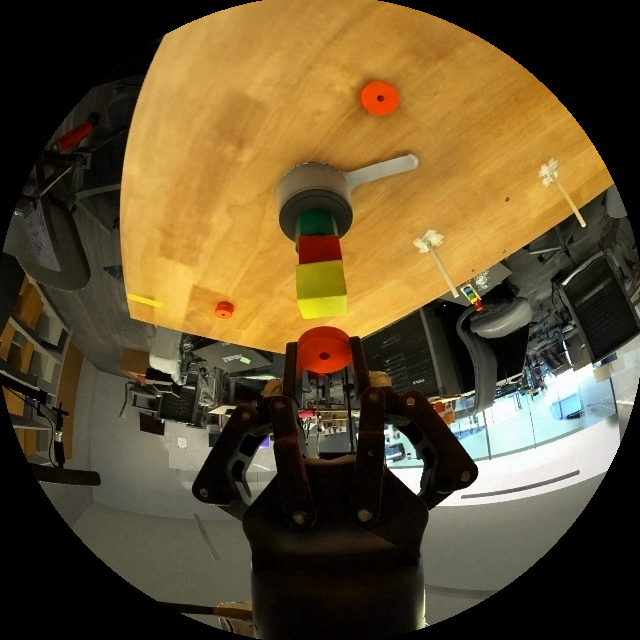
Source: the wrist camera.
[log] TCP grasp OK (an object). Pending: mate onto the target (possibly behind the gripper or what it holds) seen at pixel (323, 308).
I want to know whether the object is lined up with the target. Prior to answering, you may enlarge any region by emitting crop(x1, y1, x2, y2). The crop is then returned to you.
crop(280, 270, 380, 370)
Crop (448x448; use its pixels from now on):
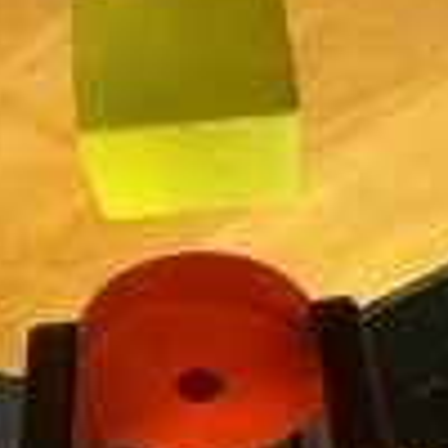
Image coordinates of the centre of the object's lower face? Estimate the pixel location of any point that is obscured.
(197, 337)
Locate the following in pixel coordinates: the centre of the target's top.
(195, 172)
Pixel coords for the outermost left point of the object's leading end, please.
(77, 345)
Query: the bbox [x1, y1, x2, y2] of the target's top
[73, 111, 302, 224]
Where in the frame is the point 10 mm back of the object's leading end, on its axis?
(200, 388)
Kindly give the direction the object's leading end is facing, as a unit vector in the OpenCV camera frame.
[-0.03, -0.65, 0.76]
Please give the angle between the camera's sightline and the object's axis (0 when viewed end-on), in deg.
47 degrees
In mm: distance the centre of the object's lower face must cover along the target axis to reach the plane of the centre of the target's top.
27.3 mm
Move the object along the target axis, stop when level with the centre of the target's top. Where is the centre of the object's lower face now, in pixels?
(185, 180)
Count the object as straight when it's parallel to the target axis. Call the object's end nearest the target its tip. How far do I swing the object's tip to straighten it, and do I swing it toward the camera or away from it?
21°, toward the camera
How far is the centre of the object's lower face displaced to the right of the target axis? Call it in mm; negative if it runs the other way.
-1.7
